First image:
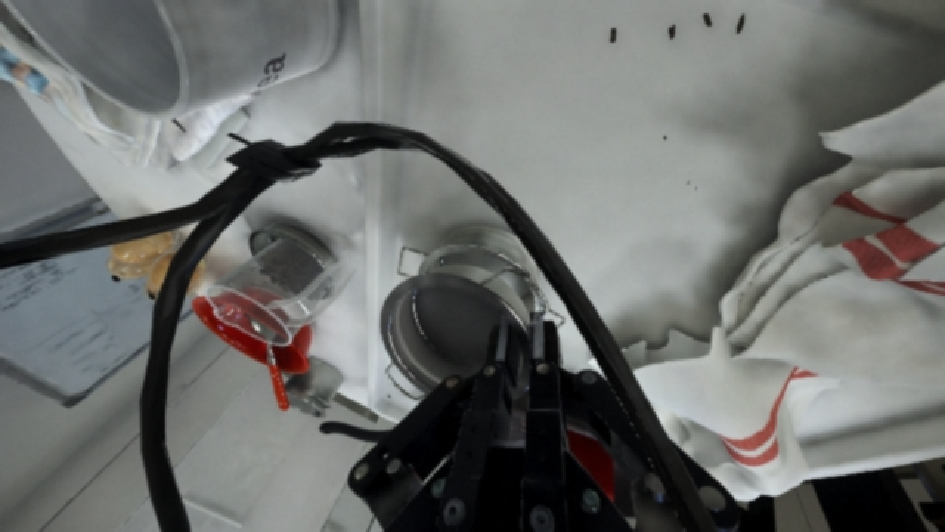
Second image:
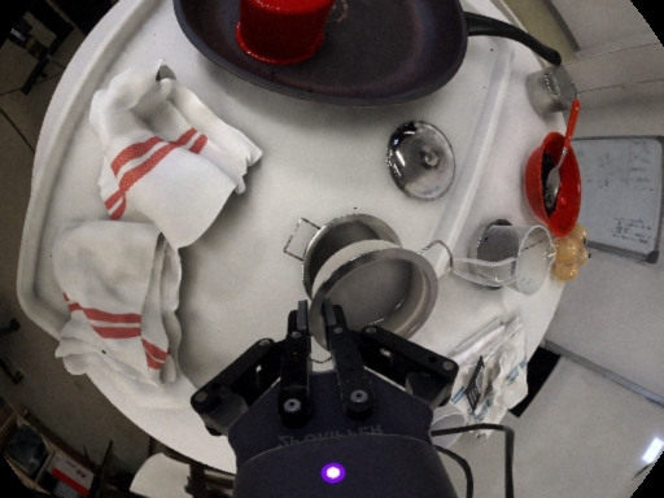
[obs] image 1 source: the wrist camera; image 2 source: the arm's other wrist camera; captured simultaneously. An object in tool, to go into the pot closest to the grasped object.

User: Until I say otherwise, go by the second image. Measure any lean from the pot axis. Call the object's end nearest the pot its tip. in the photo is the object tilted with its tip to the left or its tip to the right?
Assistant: right

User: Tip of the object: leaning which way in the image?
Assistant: Right

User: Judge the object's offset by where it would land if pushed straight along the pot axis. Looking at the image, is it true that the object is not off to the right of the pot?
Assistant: Yes

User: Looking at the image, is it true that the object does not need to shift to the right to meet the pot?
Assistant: No

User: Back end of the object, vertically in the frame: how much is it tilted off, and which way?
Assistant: 17.3°, down

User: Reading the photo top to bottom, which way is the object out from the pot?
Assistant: Toward the bottom
